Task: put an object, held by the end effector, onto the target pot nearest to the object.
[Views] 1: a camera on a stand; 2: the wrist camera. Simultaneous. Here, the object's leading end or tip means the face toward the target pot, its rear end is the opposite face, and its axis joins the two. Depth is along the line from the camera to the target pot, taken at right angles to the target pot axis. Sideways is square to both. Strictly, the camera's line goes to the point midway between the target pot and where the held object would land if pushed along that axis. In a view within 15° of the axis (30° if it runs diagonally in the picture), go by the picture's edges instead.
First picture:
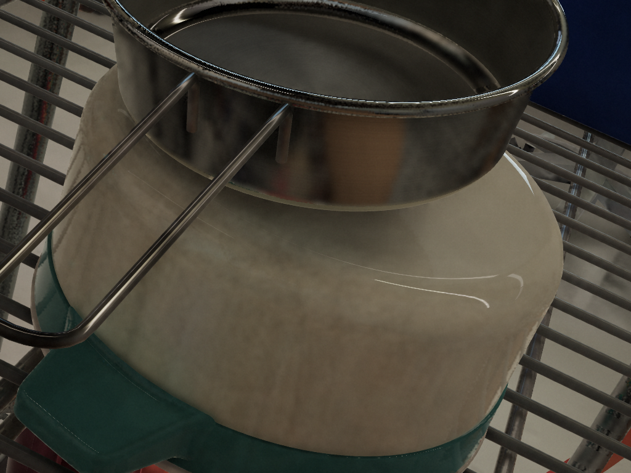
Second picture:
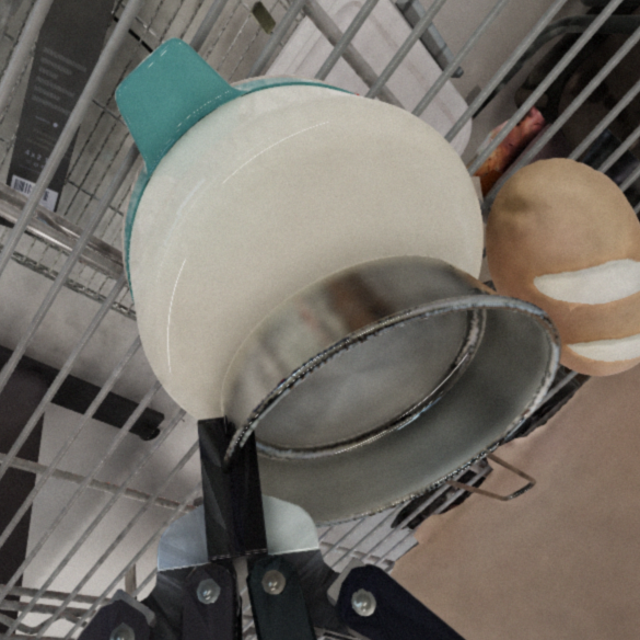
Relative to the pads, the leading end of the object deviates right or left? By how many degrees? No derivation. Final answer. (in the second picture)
left, 10 deg
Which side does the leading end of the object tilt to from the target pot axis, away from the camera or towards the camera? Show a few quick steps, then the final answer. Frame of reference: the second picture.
If it were straight, the object would be seen about 44° from end-on
It's seen about 55° from end-on
Its rear end leans 55 - 44 = 11° away from the camera, so its leading end points towards the camera
=> towards
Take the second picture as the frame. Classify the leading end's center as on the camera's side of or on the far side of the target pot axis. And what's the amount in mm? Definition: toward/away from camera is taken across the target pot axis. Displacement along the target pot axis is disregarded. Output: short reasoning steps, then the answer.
The second picture: leading end at (350, 370), target pot at (329, 316)
The first picture: leading end at (315, 99), target pot at (343, 145)
Let g be the gap along the axis, d the offset away from the second picture's camera, and s the offset to the right in the second picture
s ≈ -5.4 mm
In the second picture it looks 17.8 mm out along the axis: 0.61 g + 0.79 d + 0.02 s = 17.8
In the first picture it looks 7.2 mm out along the axis: 0.9 g - 0.41 d - 0.16 s = 7.2
Solving: g = 12.8 mm, d = 12.7 mm
=> far side, 12.7 mm
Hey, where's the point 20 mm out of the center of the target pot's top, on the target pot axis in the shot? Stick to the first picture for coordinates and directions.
(373, 72)
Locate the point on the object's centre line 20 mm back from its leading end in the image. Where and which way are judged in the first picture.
(329, 19)
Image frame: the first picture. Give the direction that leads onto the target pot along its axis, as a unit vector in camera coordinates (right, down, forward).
[-0.32, 0.80, 0.51]
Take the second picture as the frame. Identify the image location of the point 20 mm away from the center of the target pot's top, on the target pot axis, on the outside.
(356, 348)
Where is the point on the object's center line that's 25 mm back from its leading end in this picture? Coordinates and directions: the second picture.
(387, 431)
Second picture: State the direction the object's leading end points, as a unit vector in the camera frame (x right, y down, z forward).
[-0.29, -0.72, 0.63]
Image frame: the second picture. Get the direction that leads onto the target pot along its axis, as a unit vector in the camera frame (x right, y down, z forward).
[-0.27, -0.57, 0.77]
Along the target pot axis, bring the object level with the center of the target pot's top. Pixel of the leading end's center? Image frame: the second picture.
(335, 349)
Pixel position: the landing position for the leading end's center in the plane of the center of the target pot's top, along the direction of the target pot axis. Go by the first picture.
(298, 147)
